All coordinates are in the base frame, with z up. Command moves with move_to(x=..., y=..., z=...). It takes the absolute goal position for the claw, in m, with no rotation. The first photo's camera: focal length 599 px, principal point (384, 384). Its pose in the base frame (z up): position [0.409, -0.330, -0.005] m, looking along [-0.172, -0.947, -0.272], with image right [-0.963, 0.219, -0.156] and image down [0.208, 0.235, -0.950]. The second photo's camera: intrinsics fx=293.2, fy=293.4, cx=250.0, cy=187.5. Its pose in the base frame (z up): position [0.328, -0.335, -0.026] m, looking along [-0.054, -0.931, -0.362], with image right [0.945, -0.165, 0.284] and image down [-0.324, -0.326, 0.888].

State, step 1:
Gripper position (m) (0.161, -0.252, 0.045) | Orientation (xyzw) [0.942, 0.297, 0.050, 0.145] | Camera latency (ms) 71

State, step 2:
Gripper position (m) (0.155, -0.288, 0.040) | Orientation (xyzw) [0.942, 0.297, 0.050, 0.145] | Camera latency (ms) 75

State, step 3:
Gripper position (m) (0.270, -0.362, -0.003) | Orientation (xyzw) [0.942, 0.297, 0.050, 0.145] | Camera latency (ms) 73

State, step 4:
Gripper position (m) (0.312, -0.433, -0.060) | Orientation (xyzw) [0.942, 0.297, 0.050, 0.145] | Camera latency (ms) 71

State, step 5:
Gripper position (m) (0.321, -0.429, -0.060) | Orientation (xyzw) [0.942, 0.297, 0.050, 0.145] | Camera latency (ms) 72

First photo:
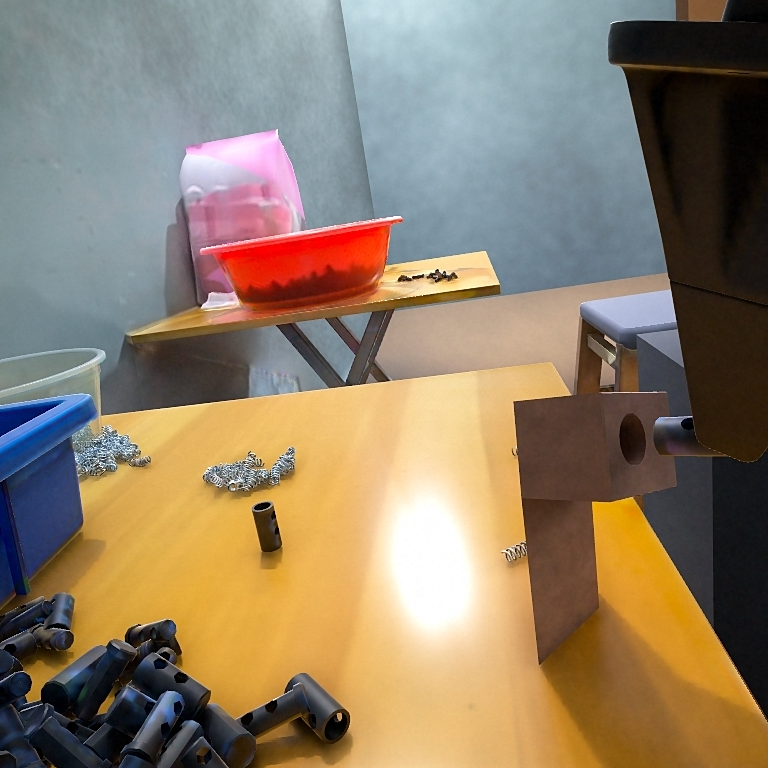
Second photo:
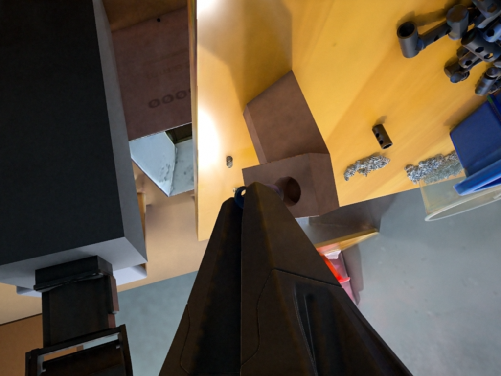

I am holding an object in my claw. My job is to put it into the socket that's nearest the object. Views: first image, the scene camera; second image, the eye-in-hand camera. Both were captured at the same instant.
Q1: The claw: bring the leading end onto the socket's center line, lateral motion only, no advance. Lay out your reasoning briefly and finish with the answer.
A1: Now at (0.321, -0.429, -0.060)
Move by (0.002, 0.001, 0.000)
x: 0.321 + 0.002 = 0.323
y: -0.429 + 0.001 = -0.428
z: -0.060 + 0.000 = -0.060
Final answer: move_to(x=0.323, y=-0.428, z=-0.060)
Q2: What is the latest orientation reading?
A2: [0.942, 0.297, 0.050, 0.145]
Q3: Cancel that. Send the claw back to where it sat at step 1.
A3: move_to(x=0.161, y=-0.252, z=0.045)
